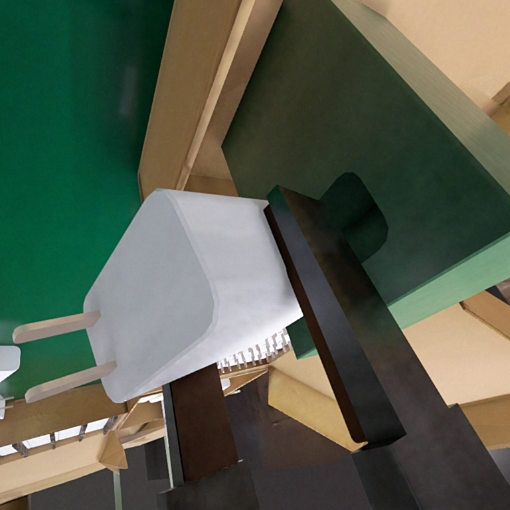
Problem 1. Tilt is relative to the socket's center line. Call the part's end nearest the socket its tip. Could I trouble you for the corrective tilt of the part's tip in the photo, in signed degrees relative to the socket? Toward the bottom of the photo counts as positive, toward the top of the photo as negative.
+4°
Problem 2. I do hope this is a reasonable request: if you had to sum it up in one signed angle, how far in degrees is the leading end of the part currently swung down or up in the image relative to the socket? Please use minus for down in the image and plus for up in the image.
+4°
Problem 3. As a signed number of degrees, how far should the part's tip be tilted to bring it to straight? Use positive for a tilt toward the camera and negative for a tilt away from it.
+18°
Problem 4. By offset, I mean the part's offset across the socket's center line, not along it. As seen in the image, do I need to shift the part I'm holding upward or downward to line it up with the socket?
upward
